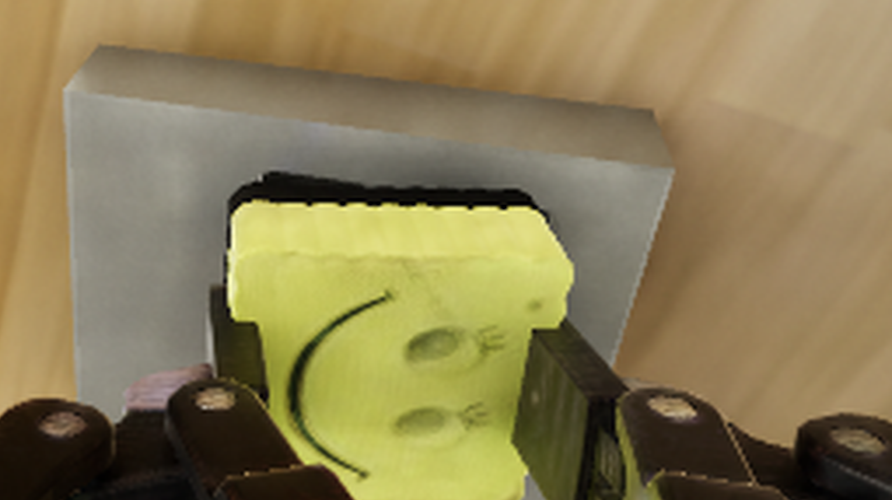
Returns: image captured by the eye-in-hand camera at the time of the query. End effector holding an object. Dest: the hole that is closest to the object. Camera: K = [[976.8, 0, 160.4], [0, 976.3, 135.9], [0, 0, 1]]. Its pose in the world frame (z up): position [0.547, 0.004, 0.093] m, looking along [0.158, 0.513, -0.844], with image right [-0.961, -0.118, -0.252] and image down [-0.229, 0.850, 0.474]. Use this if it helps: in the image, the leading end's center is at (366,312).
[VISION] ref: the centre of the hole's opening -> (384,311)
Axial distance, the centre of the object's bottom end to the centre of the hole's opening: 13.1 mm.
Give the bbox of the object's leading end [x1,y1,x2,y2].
[215, 179, 539, 429]

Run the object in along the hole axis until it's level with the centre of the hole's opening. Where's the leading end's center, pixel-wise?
(371,268)

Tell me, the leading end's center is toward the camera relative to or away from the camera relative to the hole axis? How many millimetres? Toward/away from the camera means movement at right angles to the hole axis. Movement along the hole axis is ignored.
Toward, 9.5 mm

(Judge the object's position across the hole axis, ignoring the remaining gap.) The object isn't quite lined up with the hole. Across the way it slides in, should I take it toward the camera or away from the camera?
away

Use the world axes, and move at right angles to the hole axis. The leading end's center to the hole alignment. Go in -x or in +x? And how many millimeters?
-x, 4.5 mm

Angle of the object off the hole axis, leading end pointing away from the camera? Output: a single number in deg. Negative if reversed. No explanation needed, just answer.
3

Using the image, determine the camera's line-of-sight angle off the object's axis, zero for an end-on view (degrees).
37°

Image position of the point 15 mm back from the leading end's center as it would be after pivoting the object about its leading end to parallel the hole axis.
(359,370)

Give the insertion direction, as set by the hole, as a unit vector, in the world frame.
[0.00, 0.00, -1.00]

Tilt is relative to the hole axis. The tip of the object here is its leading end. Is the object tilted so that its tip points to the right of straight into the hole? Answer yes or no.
no

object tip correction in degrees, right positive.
13

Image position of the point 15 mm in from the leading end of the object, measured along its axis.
(381,368)

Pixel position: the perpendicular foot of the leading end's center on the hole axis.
(380,356)

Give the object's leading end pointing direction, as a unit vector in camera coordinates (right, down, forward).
[0.03, -0.43, 0.90]

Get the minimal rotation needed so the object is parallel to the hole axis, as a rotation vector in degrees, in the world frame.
[-5, 12, 0]

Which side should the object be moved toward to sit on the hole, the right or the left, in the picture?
right

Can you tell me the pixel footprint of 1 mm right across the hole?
5.4

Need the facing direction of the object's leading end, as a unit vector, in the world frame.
[0.22, 0.09, -0.97]

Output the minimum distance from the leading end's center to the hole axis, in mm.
10.0 mm
